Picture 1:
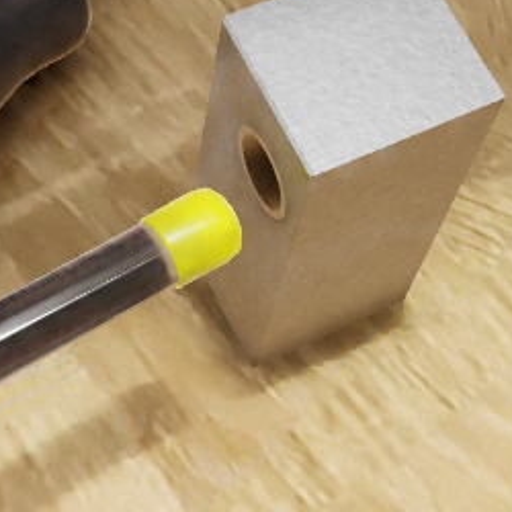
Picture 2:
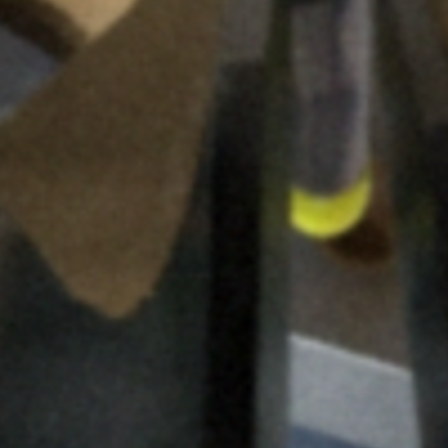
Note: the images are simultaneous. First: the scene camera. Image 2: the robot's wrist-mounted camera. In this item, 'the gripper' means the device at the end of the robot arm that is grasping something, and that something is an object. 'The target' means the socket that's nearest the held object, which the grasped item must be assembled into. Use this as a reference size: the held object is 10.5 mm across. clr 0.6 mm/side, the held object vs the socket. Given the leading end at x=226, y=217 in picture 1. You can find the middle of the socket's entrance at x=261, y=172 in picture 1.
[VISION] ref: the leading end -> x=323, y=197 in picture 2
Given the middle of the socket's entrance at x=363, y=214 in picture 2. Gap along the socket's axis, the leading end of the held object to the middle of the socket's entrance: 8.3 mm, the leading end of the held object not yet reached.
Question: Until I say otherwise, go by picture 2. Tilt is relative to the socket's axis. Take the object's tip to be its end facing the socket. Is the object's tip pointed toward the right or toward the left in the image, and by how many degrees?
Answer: Toward the right, 7°
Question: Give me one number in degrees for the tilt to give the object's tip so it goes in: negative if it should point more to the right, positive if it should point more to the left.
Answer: +7°
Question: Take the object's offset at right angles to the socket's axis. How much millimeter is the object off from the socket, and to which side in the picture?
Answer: 5 mm to the left
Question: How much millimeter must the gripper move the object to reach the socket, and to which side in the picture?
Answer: 5 mm to the right
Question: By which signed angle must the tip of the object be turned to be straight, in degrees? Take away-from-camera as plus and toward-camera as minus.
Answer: -3°
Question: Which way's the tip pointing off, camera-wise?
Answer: Away from the camera.
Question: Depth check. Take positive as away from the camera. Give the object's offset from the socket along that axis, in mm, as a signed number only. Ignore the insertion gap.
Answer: -3
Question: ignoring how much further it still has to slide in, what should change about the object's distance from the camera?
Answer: make it farther
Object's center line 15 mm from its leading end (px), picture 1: x=130, y=269
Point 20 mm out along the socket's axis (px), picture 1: x=128, y=226
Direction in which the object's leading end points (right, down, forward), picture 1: [0.81, -0.42, 0.41]
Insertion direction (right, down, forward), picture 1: [0.88, -0.34, 0.34]
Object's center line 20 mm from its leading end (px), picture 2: x=322, y=122
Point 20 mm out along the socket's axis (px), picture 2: x=390, y=144
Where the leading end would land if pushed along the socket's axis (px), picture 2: x=314, y=225
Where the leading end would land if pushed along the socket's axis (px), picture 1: x=281, y=194
